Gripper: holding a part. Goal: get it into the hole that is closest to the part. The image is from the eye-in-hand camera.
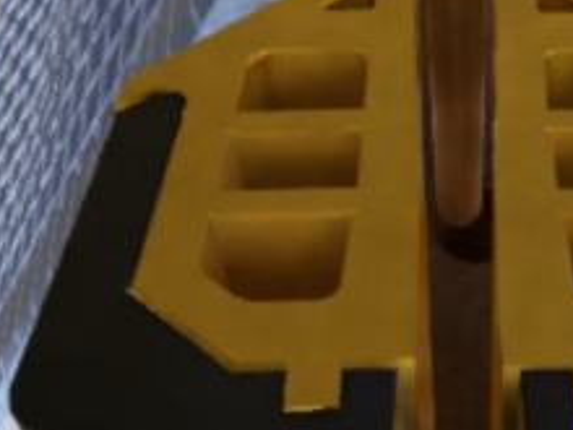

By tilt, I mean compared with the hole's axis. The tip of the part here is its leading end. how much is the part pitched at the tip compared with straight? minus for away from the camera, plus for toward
+9°

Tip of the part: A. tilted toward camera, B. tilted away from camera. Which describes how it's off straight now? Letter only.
A

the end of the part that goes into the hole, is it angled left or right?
right

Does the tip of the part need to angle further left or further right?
Further left

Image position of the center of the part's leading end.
(459, 217)

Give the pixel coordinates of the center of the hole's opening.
(475, 224)

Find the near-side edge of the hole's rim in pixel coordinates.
(470, 263)

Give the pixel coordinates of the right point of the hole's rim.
(519, 230)

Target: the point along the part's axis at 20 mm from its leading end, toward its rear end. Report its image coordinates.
(457, 92)

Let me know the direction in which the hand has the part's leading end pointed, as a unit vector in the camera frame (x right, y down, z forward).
[0.02, 0.79, 0.61]

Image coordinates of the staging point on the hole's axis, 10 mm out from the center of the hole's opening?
(481, 176)

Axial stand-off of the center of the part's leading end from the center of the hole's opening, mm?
1.7 mm

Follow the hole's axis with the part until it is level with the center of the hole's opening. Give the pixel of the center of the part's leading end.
(458, 225)
